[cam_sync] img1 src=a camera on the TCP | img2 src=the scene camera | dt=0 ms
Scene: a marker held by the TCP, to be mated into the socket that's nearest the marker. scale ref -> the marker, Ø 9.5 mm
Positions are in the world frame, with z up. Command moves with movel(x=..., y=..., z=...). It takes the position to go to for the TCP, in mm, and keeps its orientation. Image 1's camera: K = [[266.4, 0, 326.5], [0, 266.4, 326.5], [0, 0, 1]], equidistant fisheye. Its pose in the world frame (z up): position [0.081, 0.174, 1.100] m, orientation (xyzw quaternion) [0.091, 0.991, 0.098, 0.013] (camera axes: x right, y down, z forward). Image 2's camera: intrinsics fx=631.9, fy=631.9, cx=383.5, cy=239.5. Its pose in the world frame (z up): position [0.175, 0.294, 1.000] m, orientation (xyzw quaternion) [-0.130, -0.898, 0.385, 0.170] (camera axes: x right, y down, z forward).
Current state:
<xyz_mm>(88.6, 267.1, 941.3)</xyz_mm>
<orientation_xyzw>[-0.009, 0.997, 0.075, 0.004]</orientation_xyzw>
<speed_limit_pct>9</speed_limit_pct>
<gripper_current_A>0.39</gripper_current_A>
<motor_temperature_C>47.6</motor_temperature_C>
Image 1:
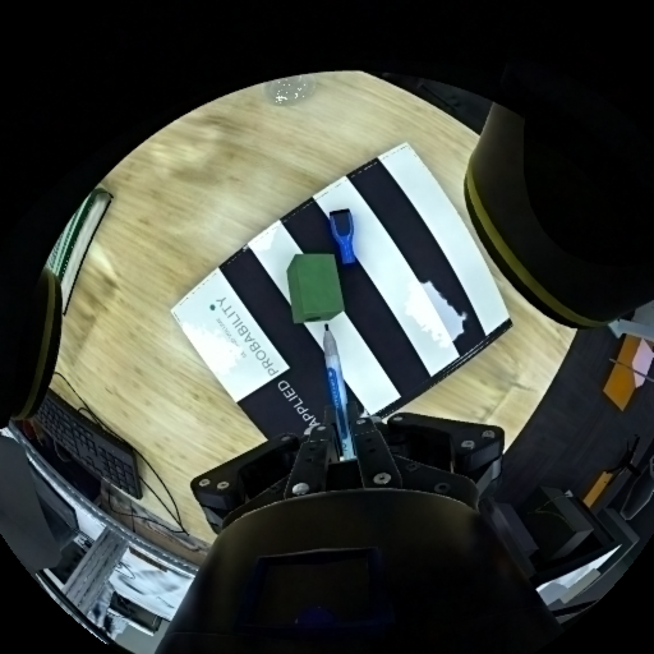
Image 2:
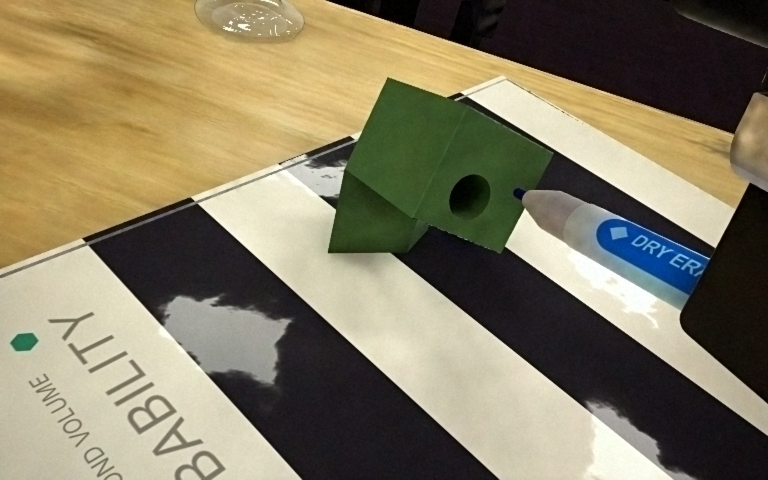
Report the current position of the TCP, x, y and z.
(88.6, 267.1, 941.3)
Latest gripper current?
0.39 A
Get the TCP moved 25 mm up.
movel(x=88.6, y=267.1, z=966.3)
